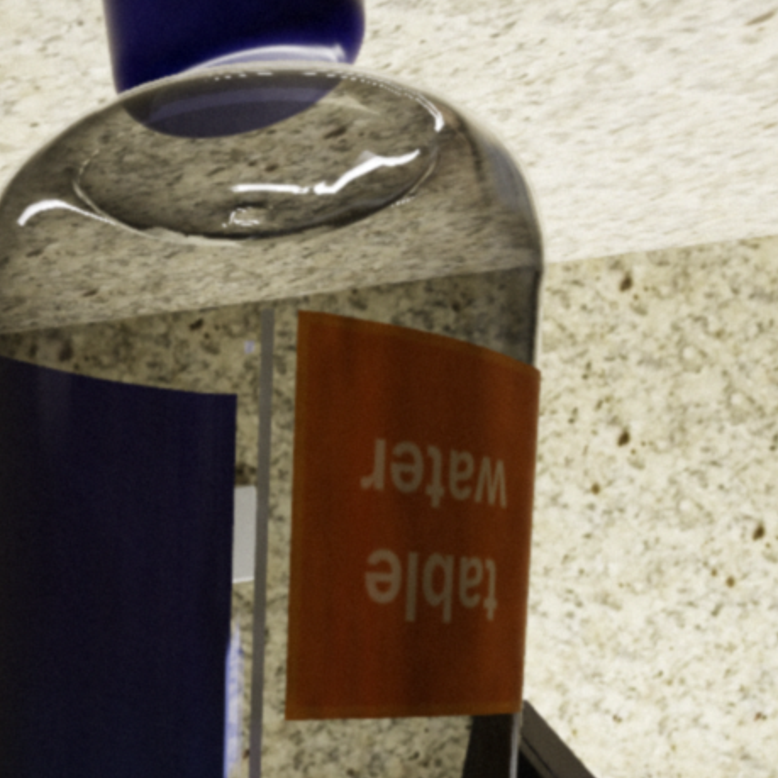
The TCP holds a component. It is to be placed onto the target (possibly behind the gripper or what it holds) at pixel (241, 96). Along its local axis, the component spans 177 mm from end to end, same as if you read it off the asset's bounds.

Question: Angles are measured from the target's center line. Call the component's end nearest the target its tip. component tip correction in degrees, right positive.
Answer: -8

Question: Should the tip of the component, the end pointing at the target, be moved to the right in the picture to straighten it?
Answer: No

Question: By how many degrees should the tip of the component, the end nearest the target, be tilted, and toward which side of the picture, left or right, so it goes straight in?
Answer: 8° to the left
